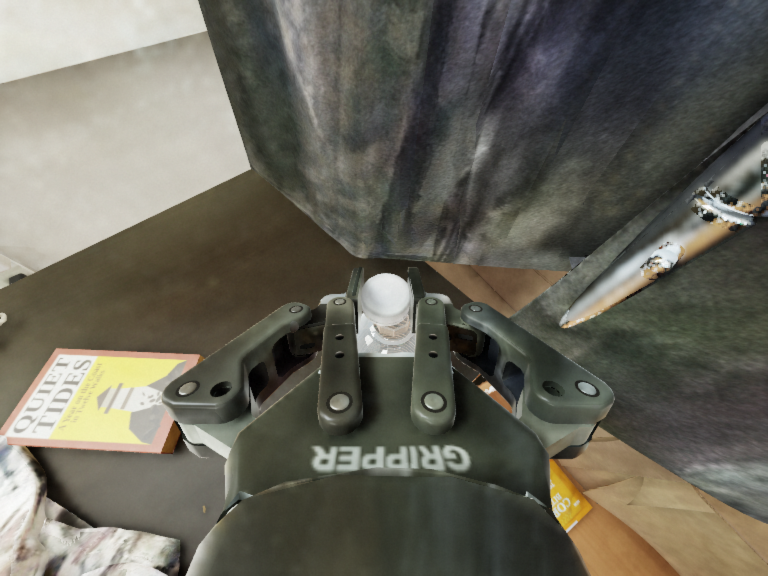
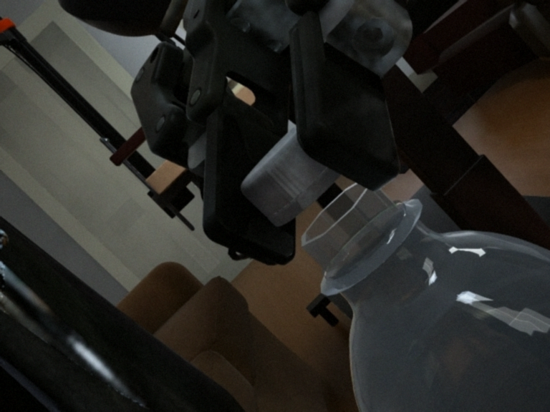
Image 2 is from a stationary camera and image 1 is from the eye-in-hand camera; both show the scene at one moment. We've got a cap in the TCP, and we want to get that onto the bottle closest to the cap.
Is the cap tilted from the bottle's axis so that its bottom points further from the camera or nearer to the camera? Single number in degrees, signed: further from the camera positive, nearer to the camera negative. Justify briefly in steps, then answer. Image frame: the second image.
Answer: If it were straight, the cap would be seen about 81° from end-on
It's seen about 81° from end-on
Its upper end leans 81 - 81 = 0°
=> 0
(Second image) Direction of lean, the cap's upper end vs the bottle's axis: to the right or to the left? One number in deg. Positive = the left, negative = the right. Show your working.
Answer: Bottom at [321, 180]
10 mm back along its center line: [289, 149]
If it were straight, that would be at [290, 148]
The difference has a component of 0.9 px to the left
At about 4.55 px/mm, that's 0.9 / 4.55 = 0.2 mm
Its upper end leans asin(0.2 / 10) = 1° that way, so its bottom points to the right
=> 1
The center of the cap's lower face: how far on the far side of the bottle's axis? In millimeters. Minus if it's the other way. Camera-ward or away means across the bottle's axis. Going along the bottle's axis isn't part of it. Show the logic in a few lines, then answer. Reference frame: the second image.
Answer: The second image: bottom at [321, 180], bottle at [335, 210]
The first image: bottom at [385, 304], bottle at [392, 313]
Let g be the gap along the axis, d the offset away from the second image's camera, and s the offset to the right in the second image
s ≈ 2.2 mm
In the second image it looks 6.9 mm out along the axis: 0.98 g + 0.2 d = 6.9
In the first image it looks 5.4 mm out along the axis: 0.44 g - 0.74 d - 0.51 s = 5.4
Solving: g = 7.9 mm, d = -4.1 mm
=> -4.1
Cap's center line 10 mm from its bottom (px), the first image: [386, 295]
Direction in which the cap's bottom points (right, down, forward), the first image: [-0.01, 0.53, 0.85]
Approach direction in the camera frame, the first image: [0.01, 0.52, 0.85]
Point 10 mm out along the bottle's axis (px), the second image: [305, 179]
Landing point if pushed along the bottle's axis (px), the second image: [345, 206]
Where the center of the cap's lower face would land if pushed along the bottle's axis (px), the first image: [386, 310]
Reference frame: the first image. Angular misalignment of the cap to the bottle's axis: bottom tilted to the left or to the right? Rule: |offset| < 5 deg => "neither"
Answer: neither
